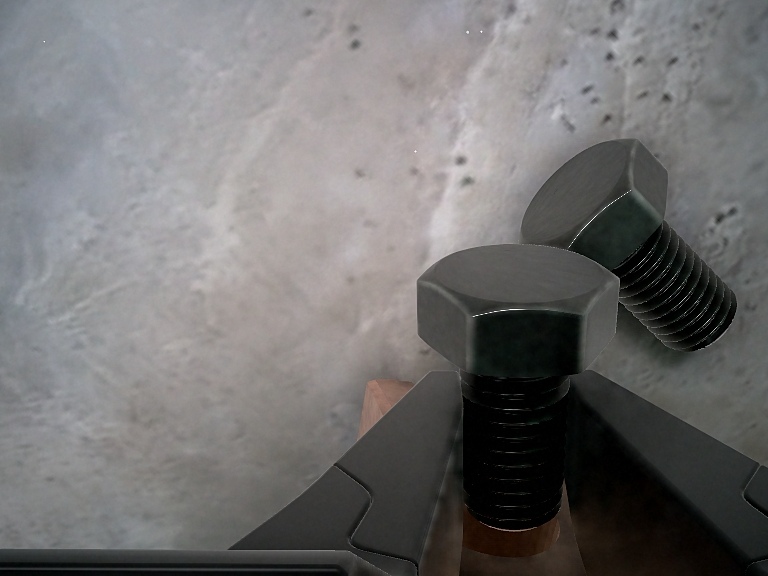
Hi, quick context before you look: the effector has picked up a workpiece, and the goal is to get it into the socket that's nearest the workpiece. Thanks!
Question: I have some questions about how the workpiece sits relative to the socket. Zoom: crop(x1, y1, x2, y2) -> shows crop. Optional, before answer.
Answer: crop(260, 136, 700, 576)
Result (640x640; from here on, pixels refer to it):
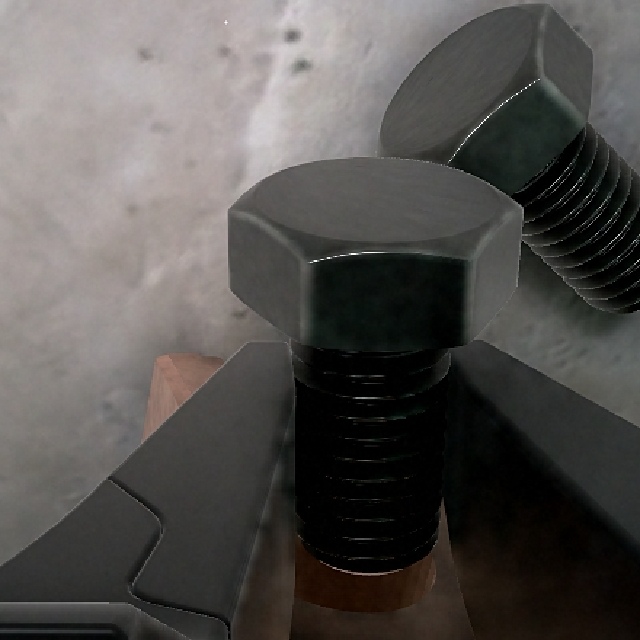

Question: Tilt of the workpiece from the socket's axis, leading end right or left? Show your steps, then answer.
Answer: Leading end at (366, 534)
30 mm back along its center line: (376, 238)
If it were straight, that would be at (440, 236)
The difference has a component of 60.7 px left
At about 12.03 px/mm, that's 60.7 / 12.03 = 5.0 mm
Its tail end leans asin(5.0 / 30) = 10° that way, so its leading end points right
Final answer: Right

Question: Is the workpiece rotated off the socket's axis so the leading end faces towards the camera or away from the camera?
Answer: Away

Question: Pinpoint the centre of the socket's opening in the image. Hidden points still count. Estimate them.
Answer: (333, 545)

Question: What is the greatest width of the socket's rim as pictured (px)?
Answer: 211 px

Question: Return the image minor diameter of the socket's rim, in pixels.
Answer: 113 px

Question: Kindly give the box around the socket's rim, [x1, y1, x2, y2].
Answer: [232, 488, 436, 612]

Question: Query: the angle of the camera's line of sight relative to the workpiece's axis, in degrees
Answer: 53°

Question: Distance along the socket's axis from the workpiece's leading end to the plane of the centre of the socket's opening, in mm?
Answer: 1.9 mm

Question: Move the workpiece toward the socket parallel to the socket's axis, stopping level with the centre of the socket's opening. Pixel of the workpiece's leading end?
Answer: (361, 552)

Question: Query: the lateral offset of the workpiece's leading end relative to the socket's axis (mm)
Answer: 2.7 mm
